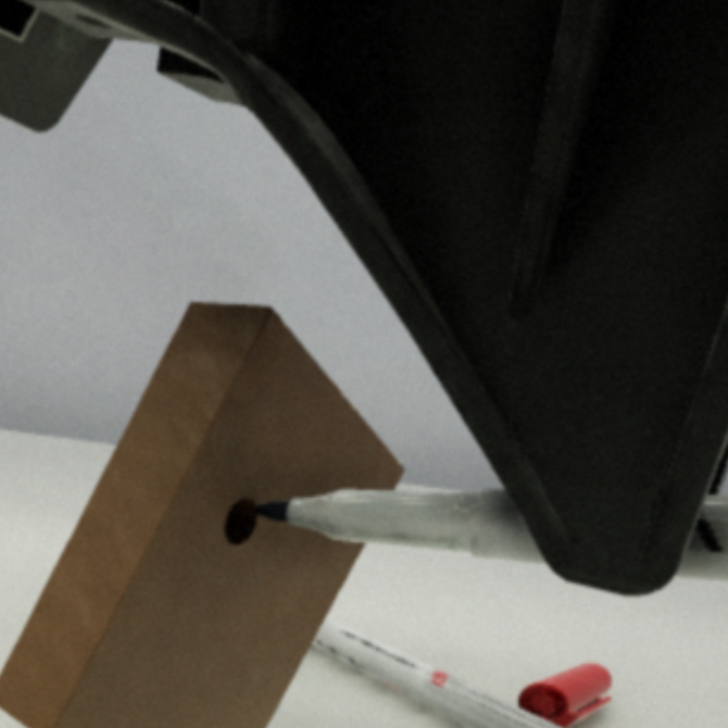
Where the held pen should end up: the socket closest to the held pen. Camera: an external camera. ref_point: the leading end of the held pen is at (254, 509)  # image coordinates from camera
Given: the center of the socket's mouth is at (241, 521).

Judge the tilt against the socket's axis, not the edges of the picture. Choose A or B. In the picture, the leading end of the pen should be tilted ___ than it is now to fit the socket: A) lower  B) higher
B
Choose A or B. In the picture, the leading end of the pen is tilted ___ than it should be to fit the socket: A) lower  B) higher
A
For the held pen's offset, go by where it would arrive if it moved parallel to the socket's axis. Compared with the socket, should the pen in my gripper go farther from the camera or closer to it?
It should go closer to the camera.
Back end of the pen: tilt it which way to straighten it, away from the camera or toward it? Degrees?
Toward the camera, 9°
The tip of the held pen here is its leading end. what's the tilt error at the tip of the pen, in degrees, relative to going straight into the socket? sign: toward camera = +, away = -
+9°
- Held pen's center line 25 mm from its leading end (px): (404, 518)
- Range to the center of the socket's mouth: 14.7 cm
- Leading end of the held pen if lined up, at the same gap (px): (246, 523)
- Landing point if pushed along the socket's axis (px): (249, 507)
